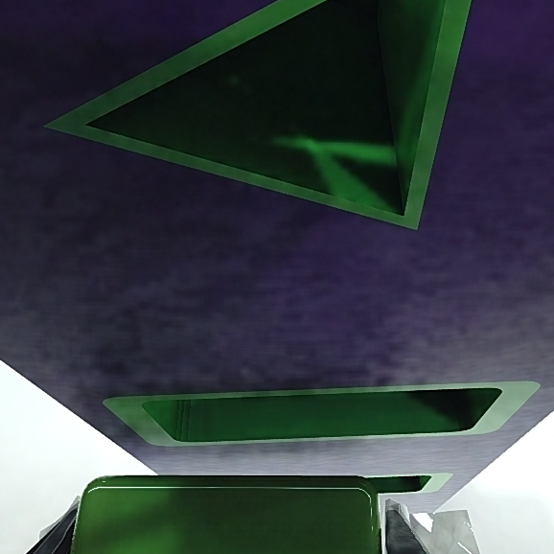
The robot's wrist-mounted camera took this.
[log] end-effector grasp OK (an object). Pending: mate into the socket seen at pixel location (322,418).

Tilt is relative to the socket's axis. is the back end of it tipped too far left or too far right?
left

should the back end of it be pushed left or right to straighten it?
right

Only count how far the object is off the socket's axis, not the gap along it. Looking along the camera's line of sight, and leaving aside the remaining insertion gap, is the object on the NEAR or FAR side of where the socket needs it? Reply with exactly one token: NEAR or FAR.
FAR

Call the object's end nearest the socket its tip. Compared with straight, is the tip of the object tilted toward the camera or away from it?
The tip is tilted 2° toward the camera.

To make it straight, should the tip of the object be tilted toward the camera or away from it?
The tip should be tilted 2° away from the camera.

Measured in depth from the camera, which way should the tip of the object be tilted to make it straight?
Away from the camera

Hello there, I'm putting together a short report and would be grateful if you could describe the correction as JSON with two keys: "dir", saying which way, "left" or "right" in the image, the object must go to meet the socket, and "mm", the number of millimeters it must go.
{"dir": "right", "mm": 13}

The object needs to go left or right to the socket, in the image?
Right

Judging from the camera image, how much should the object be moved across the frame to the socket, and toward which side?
13 mm toward the right
